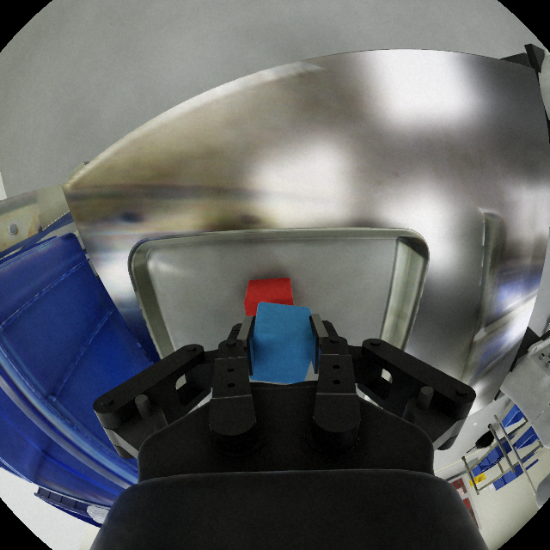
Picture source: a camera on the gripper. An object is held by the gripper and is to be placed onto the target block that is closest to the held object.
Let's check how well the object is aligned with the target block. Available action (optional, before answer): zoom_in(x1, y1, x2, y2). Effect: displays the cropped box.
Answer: zoom_in(230, 260, 360, 390)
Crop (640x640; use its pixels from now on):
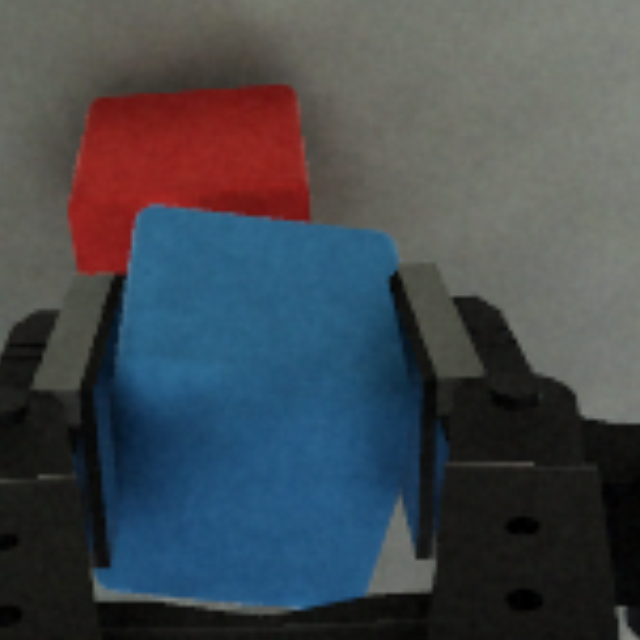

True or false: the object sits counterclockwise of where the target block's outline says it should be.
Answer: False.

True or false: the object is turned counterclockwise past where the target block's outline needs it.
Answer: False

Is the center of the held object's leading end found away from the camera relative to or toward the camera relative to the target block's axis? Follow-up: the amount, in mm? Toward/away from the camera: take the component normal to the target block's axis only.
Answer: toward, 8.7 mm

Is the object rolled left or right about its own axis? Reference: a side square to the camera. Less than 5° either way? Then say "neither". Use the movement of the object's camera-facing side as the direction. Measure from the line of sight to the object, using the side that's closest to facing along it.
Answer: right

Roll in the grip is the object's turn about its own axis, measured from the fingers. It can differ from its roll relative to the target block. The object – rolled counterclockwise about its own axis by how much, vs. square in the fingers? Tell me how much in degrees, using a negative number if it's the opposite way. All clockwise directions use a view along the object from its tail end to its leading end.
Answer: -10.1

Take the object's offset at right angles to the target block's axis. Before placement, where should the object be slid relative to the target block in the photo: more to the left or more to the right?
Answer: It should be slid more to the left.

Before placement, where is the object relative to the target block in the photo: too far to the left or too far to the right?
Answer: It's too far to the right.

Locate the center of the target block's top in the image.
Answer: [198, 308]

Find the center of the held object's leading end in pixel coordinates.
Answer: [248, 327]

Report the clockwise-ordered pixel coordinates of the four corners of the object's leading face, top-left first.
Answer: [140, 196], [395, 226], [342, 439], [114, 415]

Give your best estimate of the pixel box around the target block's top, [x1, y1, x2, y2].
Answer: [66, 192, 317, 408]

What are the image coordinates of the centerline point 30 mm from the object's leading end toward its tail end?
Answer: [250, 476]

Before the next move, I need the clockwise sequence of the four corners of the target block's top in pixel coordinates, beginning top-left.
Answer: [66, 208], [307, 192], [317, 396], [102, 408]

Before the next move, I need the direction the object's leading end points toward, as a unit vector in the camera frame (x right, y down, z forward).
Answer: [0.01, -0.41, 0.91]

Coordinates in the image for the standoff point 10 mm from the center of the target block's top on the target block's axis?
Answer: [197, 349]

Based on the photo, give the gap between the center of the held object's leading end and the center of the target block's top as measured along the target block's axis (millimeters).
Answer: 16.0 mm

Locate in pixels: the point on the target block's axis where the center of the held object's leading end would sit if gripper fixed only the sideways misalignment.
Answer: [196, 375]

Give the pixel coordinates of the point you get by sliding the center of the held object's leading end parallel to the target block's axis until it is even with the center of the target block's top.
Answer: [246, 262]
